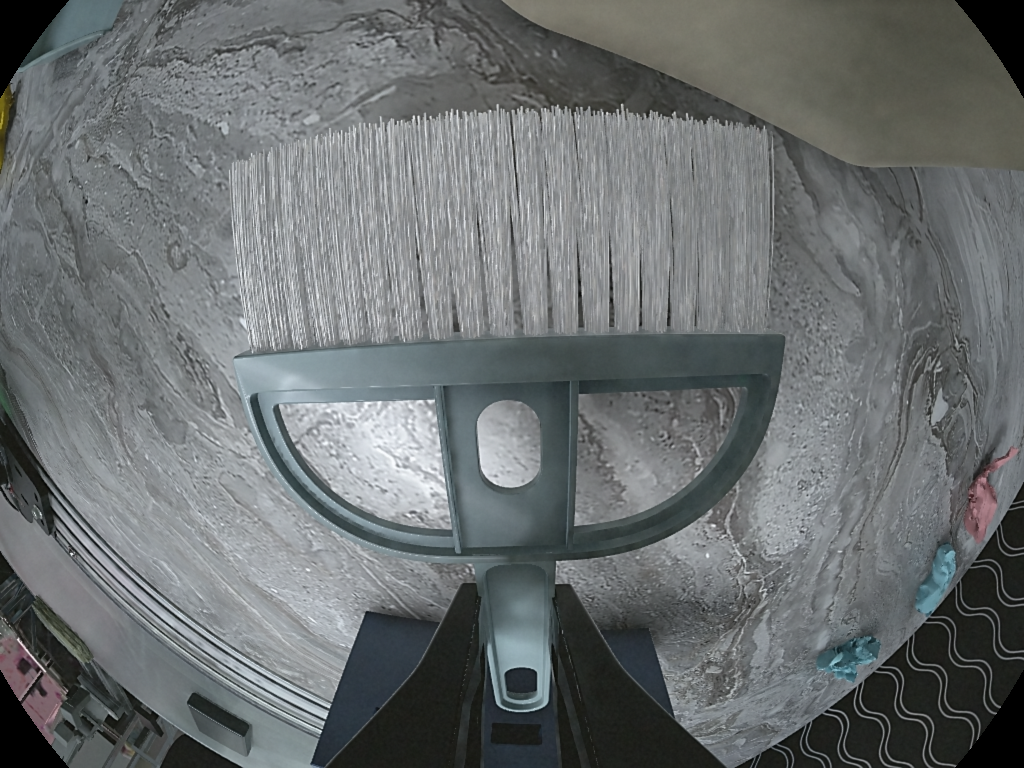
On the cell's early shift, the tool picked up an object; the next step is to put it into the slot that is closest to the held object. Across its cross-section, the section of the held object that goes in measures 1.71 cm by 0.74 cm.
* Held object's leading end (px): (523, 703)
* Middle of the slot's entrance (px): (516, 734)
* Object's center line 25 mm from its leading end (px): (520, 670)
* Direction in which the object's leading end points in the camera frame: [0.05, 0.94, 0.33]
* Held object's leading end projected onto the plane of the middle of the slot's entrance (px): (516, 730)
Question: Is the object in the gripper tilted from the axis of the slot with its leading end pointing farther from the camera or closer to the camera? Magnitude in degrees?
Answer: 3 degrees farther
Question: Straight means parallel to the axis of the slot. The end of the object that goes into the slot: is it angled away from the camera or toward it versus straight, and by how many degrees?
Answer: Away from the camera, 3°
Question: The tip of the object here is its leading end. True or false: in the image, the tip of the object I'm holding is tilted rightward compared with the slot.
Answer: True
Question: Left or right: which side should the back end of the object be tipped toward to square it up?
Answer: Right
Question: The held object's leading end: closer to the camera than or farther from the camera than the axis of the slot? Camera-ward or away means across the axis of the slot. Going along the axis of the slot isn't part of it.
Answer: Farther
